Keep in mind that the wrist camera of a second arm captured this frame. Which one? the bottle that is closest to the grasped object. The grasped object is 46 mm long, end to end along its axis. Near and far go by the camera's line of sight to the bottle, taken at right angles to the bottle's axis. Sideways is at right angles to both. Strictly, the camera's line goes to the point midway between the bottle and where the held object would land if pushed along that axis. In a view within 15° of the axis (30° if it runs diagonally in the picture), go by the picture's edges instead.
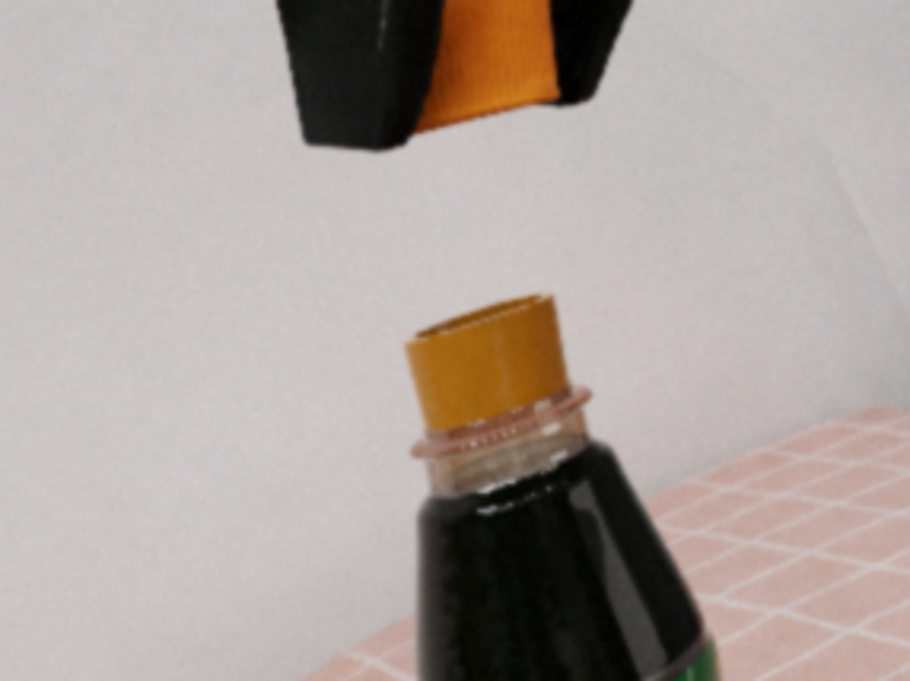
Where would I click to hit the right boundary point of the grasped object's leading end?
(559, 99)
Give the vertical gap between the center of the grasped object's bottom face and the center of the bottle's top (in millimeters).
32.6 mm
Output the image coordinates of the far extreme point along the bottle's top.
(476, 309)
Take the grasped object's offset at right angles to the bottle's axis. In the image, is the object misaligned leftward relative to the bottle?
No
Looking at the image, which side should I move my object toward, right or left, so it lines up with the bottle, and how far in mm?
Left, 2.0 mm
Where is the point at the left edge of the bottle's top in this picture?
(400, 342)
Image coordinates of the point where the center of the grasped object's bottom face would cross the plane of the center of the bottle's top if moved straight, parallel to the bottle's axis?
(489, 312)
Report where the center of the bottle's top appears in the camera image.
(477, 315)
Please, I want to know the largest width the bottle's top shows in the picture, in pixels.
160 px
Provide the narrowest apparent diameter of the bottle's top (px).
13 px
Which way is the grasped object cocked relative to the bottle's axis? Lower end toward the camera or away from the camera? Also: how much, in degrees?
away, 2.5 deg
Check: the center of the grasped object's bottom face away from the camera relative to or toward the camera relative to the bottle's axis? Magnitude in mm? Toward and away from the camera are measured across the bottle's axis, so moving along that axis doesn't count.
Can't tell exactly from this view: probably between 13.0 mm toward and 12.0 mm away. A closer look or another angle would help.
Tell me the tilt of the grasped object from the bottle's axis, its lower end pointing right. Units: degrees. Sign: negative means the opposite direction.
-2.1
